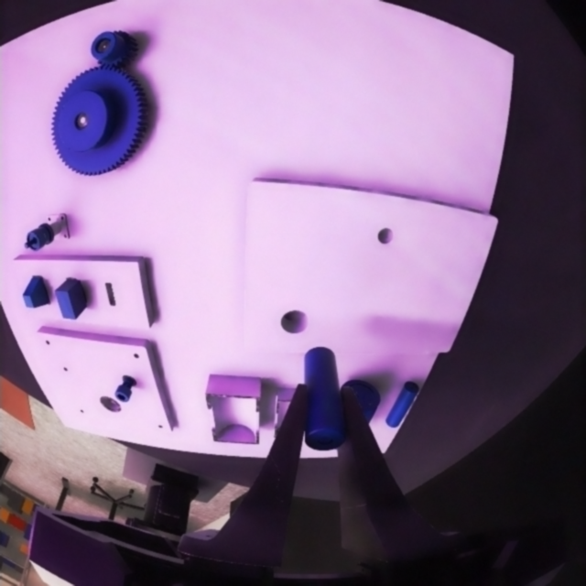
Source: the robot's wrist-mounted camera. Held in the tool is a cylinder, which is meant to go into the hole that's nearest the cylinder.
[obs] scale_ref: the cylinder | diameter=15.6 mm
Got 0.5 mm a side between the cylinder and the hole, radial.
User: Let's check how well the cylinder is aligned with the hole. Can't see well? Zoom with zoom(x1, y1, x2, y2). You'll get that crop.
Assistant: zoom(200, 250, 420, 470)
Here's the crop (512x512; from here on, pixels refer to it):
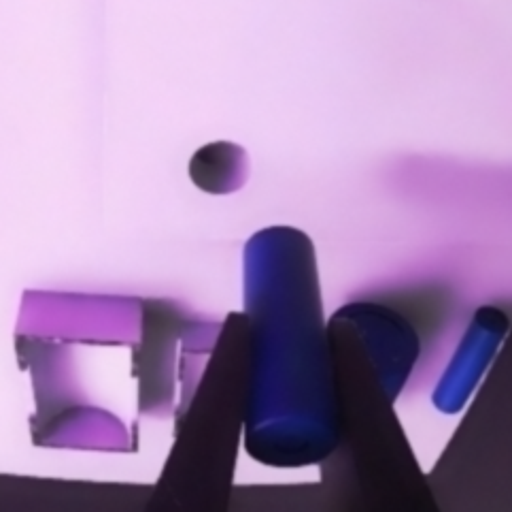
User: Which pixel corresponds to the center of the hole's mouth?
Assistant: (221, 168)
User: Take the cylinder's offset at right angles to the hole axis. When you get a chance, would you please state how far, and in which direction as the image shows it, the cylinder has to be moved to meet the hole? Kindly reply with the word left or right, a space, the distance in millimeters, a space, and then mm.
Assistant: left 10.6 mm
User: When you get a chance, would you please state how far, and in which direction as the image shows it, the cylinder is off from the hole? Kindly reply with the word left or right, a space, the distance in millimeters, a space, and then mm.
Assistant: right 10.6 mm
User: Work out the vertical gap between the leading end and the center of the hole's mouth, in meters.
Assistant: 0.0374 m
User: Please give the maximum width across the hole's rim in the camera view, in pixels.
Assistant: 64 px
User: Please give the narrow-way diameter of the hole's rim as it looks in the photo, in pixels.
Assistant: 52 px
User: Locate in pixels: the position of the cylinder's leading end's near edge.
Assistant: (275, 224)
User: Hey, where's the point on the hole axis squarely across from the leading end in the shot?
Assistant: (230, 268)
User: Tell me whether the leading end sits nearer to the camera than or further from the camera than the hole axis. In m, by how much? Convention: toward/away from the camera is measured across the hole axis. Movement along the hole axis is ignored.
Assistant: Nearer, 0.0026 m
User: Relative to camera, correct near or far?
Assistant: Far
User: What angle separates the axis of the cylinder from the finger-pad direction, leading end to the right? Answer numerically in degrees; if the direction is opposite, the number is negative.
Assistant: 0.0
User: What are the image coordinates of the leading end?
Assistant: (278, 252)
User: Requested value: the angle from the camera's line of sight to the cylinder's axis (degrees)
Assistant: 40.6°
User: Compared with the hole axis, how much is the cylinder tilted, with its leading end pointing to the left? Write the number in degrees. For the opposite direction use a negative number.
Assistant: -3.9
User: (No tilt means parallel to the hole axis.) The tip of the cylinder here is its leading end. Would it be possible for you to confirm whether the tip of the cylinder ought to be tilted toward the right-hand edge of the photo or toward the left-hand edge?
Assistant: It ought to be tilted toward the left-hand edge.
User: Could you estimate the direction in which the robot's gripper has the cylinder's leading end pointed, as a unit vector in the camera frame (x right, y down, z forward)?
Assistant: [0.02, -0.47, 0.88]
